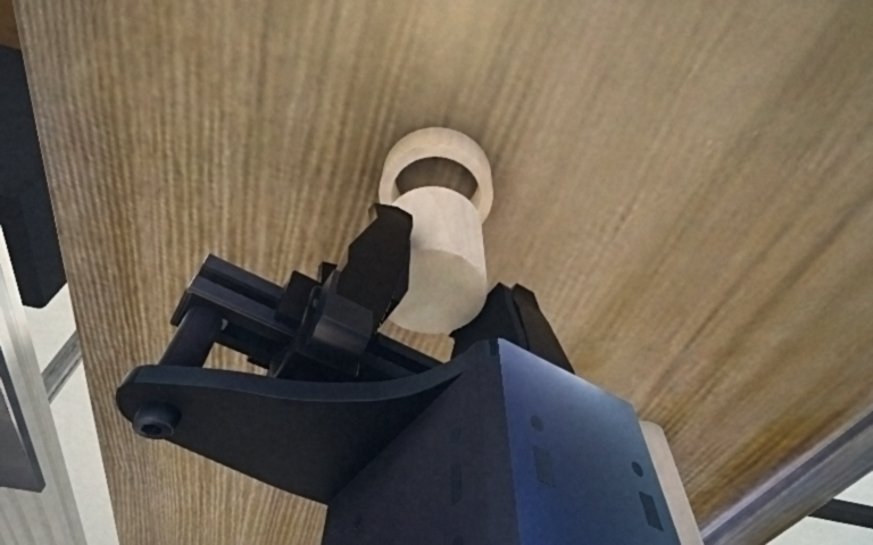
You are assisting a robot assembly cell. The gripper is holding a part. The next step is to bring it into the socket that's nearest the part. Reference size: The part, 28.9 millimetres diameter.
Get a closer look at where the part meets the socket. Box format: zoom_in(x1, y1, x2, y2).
zoom_in(220, 40, 550, 370)
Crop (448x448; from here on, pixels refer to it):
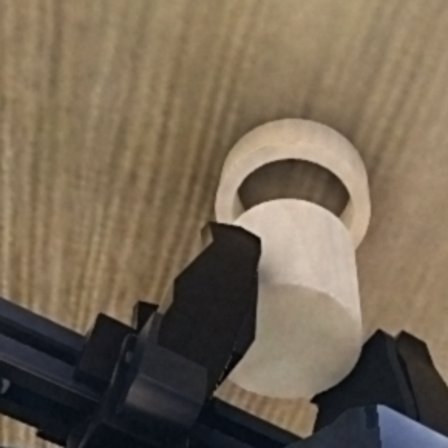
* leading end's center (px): (288, 256)
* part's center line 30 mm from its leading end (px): (285, 344)
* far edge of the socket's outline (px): (289, 265)
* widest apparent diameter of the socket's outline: 121 px
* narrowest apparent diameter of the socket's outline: 105 px
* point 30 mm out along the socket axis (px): (288, 281)
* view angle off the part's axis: 33 degrees
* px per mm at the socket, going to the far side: 3.3
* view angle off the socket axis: 30 degrees
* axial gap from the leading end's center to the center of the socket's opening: 33.6 mm
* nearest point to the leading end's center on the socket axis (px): (288, 290)
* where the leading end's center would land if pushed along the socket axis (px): (292, 183)

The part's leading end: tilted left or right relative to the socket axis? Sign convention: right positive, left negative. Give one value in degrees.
-1

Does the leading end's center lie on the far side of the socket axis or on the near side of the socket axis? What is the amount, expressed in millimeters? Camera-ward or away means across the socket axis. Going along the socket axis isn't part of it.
near side, 9.2 mm
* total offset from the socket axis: 9.2 mm
